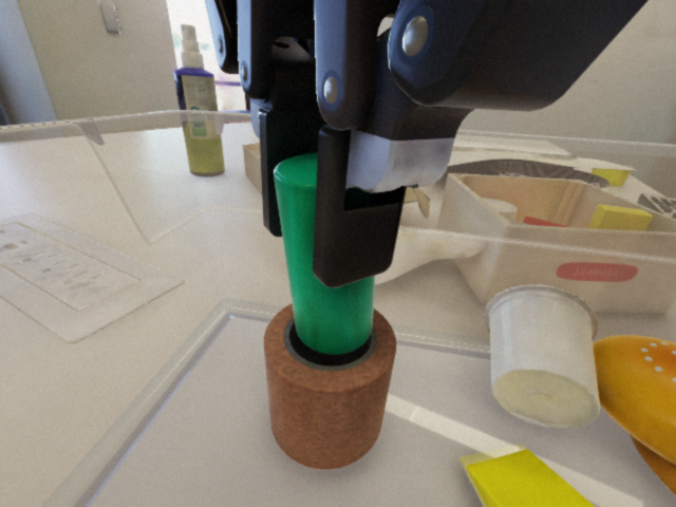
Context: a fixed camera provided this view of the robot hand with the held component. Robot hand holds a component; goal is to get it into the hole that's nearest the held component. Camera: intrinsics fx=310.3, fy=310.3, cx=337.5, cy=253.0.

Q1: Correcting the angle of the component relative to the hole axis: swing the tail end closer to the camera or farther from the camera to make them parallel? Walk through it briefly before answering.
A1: If it were straight, the component would be seen about 49° from end-on
It's seen about 44° from end-on
Its tail end leans 49 - 44 = 5° closer to the camera, so its bottom points farther from the camera
=> Farther

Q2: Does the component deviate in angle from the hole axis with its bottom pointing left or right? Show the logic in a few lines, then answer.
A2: Bottom at (333, 324)
10 mm back along its center line: (333, 304)
If it were straight, that would be at (335, 303)
The difference has a component of 1.5 px left
At about 2.8 px/mm, that's 1.5 / 2.8 = 0.5 mm
Its tail end leans asin(0.5 / 10) = 3° that way, so its bottom points right
=> Right

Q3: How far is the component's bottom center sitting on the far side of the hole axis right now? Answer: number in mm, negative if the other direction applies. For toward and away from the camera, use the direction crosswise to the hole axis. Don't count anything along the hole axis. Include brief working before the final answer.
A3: Bottom at (333, 324), hole at (330, 333)
Gap along the axis ≈ 2.9 mm
Pushed straight in, it lands at (333, 330)
Its miss has a component of 3.3 px farther from the camera
Scale that way ≈ 1.86 px/mm
Offset = 3.3 / 1.86 = 1.8 mm
=> +1.8

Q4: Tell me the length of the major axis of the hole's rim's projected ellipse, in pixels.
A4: 82 px

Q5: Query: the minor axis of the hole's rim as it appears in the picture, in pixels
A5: 58 px

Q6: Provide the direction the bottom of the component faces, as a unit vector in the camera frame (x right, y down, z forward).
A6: [0.01, 0.84, 0.55]

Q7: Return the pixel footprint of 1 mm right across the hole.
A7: 2.7
